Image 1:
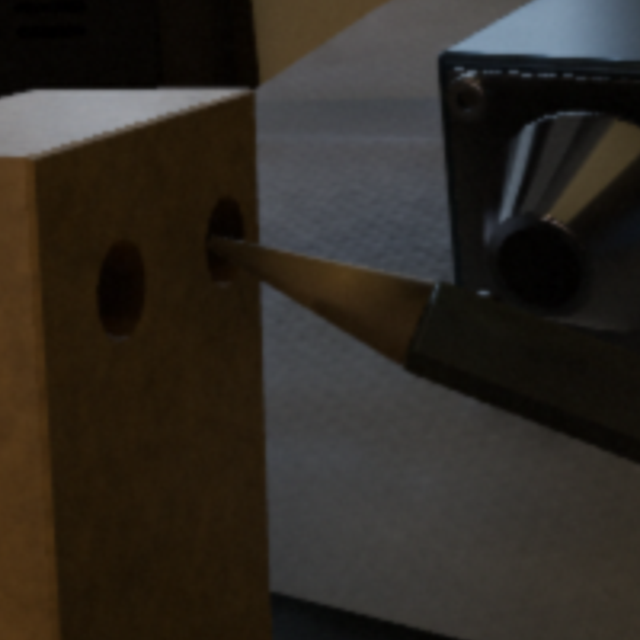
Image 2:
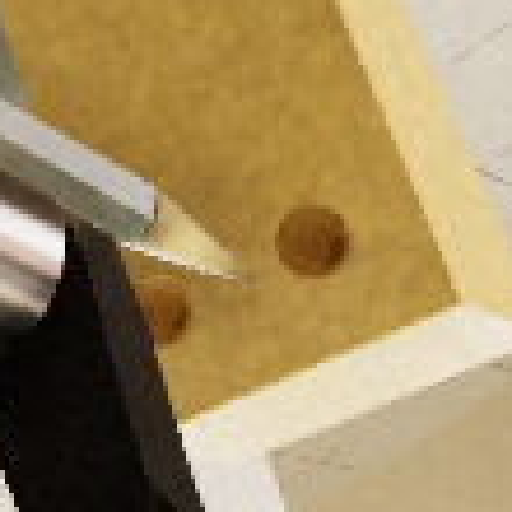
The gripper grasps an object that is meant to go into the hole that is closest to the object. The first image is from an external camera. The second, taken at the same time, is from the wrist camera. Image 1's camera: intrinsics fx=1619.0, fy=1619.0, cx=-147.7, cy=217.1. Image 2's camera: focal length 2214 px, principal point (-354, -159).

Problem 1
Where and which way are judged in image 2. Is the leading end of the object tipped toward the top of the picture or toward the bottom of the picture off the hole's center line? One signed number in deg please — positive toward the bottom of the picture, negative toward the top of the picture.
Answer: 8

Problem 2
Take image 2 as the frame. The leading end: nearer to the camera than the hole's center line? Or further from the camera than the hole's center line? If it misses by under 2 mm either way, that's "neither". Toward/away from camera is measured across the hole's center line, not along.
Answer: Further

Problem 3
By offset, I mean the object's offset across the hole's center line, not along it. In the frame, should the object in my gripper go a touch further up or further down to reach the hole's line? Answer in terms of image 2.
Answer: up

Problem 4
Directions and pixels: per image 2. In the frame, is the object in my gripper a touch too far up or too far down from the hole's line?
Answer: down

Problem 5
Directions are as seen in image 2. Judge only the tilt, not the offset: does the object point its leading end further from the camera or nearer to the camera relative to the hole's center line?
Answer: Nearer

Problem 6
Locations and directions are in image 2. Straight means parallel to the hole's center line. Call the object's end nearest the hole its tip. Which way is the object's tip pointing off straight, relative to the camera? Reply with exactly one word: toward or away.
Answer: toward
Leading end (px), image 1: (209, 241)
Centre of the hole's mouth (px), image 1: (122, 290)
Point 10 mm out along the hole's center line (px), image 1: (248, 300)
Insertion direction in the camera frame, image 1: [-0.80, -0.04, 0.59]
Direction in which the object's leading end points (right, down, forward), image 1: [-0.88, -0.36, 0.32]
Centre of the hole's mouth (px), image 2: (311, 240)
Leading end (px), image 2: (251, 280)
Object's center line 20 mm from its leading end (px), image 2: (105, 198)
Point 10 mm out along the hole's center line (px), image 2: (266, 222)
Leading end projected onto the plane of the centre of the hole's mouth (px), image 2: (272, 288)
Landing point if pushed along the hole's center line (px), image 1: (154, 238)

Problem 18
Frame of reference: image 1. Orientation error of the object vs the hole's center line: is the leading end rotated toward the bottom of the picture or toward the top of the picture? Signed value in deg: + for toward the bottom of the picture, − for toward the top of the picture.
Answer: -18

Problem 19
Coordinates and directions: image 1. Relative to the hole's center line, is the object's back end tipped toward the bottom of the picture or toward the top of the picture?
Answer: Down
